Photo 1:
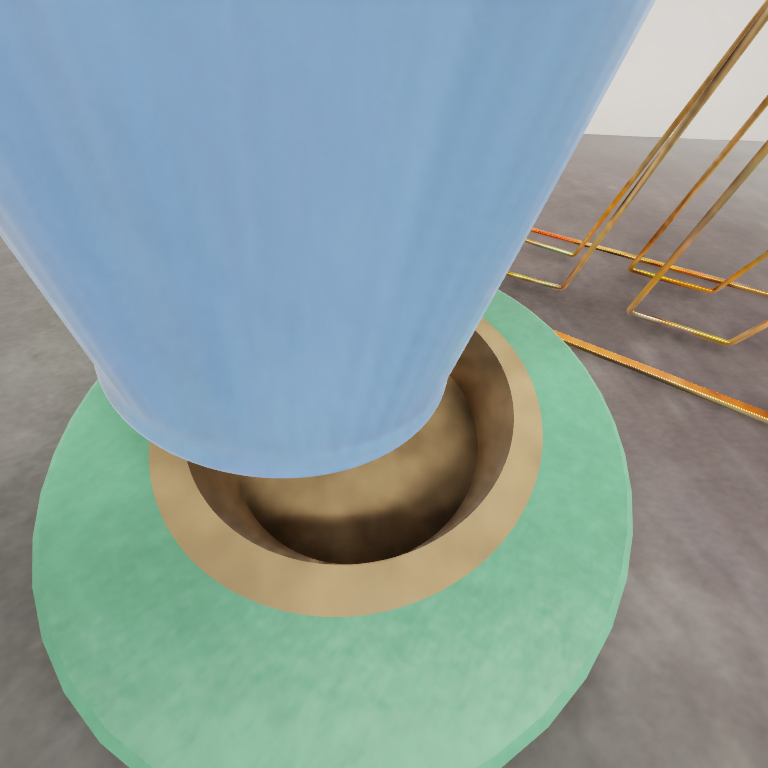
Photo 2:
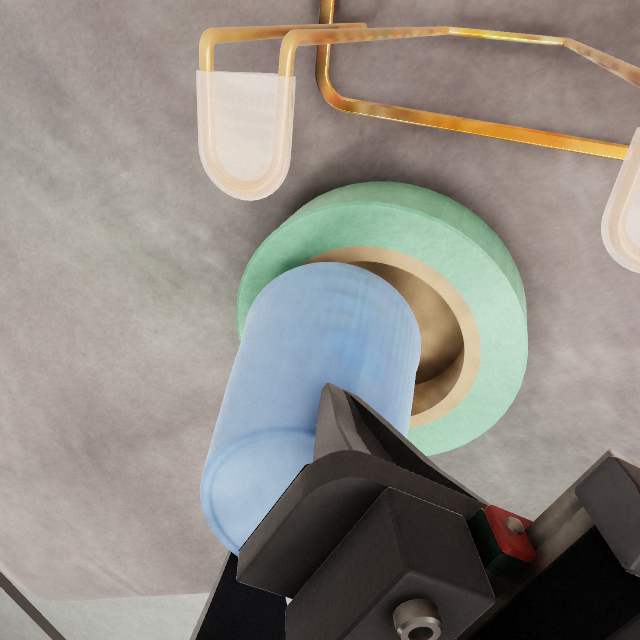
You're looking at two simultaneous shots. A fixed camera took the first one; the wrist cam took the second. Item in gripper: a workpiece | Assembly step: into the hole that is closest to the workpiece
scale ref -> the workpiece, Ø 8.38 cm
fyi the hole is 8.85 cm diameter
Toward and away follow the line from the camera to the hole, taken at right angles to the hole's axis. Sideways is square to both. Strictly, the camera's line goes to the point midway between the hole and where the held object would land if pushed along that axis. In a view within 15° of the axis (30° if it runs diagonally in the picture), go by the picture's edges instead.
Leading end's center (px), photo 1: [306, 324]
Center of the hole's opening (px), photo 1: [355, 375]
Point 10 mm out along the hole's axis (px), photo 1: [353, 351]
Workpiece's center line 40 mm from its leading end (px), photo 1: [312, 126]
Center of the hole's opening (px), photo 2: [369, 346]
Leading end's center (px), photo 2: [330, 346]
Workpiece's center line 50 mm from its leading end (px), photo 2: [318, 403]
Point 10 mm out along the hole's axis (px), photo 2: [364, 357]
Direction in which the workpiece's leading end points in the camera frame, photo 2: [0.12, -0.39, 0.91]
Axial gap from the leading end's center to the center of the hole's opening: 10.0 mm
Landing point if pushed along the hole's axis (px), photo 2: [336, 336]
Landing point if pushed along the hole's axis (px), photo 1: [313, 349]

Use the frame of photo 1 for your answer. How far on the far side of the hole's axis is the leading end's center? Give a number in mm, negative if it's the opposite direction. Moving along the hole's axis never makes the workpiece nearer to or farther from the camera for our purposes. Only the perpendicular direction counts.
13.0

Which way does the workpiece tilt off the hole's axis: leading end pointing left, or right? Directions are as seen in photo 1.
Left

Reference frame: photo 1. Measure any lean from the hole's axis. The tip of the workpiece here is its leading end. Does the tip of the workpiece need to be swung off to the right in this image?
Yes.
